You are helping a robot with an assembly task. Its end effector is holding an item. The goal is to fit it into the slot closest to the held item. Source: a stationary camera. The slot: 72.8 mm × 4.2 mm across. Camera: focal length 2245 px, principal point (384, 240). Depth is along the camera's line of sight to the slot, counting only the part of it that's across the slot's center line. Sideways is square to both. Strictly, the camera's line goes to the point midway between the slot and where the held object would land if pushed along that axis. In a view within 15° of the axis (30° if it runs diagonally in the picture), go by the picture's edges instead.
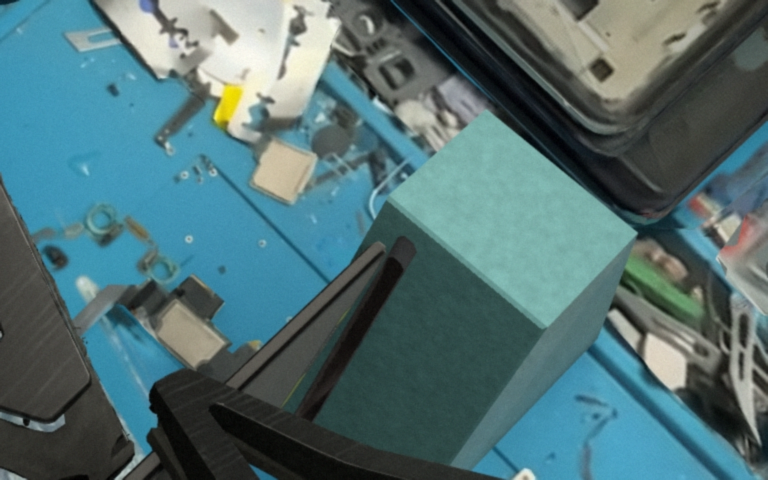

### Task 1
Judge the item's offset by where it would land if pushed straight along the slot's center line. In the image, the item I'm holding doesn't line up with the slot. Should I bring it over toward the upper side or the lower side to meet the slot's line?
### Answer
lower

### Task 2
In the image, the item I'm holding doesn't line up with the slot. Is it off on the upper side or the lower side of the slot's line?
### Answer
upper

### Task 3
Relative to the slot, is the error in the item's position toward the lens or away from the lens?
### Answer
Toward the lens

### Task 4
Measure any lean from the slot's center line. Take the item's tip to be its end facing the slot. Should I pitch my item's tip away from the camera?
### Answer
No.

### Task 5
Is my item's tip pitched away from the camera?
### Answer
Yes.
